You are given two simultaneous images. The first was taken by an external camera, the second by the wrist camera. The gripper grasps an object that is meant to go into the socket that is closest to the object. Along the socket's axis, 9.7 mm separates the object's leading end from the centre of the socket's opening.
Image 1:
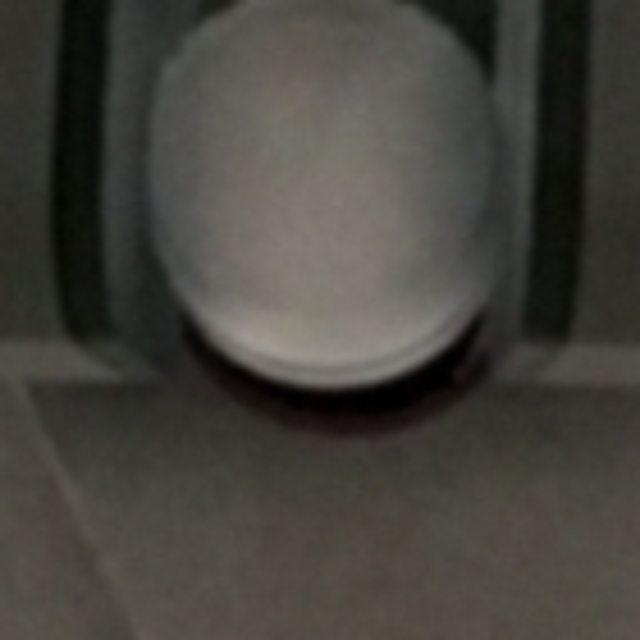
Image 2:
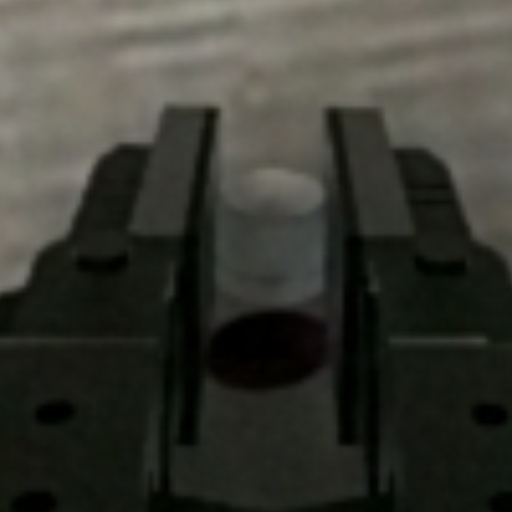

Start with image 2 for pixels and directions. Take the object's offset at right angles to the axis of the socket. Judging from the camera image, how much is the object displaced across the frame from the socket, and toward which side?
2 mm toward the right
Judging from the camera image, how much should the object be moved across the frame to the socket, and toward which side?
2 mm toward the left
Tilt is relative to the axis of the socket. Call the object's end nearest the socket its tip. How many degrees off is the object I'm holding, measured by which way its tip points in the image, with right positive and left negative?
-7.2°
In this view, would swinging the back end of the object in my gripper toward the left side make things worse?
No
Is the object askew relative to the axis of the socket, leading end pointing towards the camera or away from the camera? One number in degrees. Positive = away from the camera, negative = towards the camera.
-0.7
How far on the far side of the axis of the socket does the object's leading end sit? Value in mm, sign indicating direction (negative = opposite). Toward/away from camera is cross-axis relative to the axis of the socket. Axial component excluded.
0
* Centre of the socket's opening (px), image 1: (346, 253)
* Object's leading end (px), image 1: (330, 212)
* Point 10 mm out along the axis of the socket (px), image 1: (372, 198)
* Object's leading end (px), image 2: (271, 273)
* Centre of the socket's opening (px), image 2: (266, 347)
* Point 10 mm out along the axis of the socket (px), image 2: (257, 274)
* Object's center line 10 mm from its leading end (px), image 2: (273, 196)
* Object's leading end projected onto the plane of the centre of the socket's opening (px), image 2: (279, 343)
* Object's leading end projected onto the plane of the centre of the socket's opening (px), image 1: (310, 264)
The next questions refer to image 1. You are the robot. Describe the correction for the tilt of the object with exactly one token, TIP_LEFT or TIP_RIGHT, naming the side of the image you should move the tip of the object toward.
TIP_LEFT
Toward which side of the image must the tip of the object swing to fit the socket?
Left
